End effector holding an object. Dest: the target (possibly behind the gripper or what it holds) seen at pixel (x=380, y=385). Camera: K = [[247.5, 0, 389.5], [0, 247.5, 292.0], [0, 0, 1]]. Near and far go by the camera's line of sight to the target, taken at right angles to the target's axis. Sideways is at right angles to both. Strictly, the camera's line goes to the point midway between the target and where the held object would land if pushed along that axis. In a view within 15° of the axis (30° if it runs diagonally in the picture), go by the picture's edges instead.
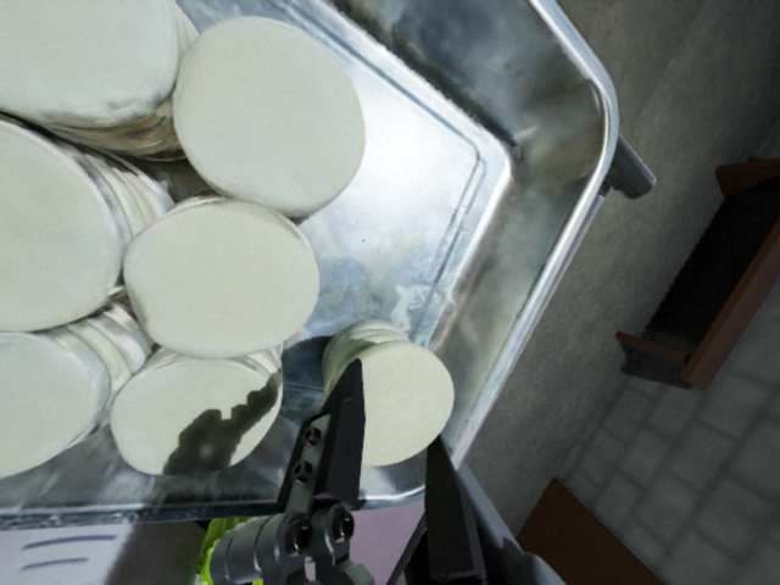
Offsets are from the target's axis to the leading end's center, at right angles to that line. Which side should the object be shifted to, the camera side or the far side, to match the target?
The far side, 17.3 mm.
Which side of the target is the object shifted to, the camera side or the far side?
The camera side, 17.3 mm.
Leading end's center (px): (391, 399)
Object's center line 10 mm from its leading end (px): (397, 412)
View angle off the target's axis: 40 deg
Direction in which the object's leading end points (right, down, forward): [-0.34, -0.26, 0.90]
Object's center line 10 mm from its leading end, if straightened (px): (397, 411)
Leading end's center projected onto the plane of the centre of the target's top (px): (373, 367)
